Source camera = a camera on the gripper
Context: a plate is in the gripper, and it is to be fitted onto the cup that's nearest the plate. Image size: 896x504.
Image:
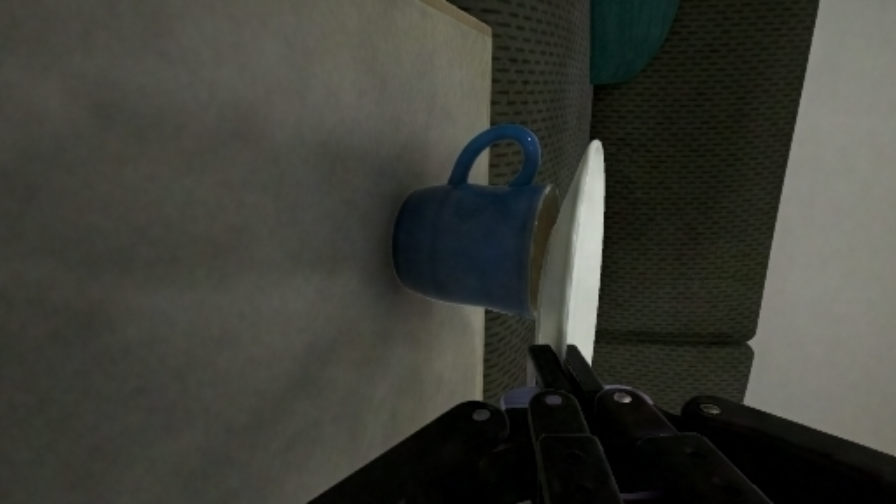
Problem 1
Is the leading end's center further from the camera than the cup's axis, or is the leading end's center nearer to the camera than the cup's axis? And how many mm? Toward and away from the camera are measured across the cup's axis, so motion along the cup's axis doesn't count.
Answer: Can't tell exactly from this view: probably between 19.0 mm nearer and 1.0 mm nearer. A closer look or another angle would help.

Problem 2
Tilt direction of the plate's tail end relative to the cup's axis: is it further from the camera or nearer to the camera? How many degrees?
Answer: 0.9° further

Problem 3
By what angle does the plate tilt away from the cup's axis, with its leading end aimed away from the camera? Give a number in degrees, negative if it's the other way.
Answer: -0.9

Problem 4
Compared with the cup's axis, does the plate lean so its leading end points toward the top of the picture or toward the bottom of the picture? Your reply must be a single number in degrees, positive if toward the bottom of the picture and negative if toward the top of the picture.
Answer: +1.0

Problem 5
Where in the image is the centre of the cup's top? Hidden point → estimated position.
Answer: (546, 252)

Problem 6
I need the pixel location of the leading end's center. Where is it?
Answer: (550, 300)

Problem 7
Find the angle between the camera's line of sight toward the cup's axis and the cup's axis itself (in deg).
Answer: 79.7

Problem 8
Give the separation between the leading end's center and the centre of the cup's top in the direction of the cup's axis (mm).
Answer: 4.9

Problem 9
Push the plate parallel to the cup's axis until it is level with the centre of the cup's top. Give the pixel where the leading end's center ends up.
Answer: (539, 299)

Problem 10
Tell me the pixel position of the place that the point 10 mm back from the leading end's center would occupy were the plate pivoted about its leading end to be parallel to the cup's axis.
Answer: (573, 304)

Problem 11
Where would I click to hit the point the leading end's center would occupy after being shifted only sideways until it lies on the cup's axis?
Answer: (557, 253)
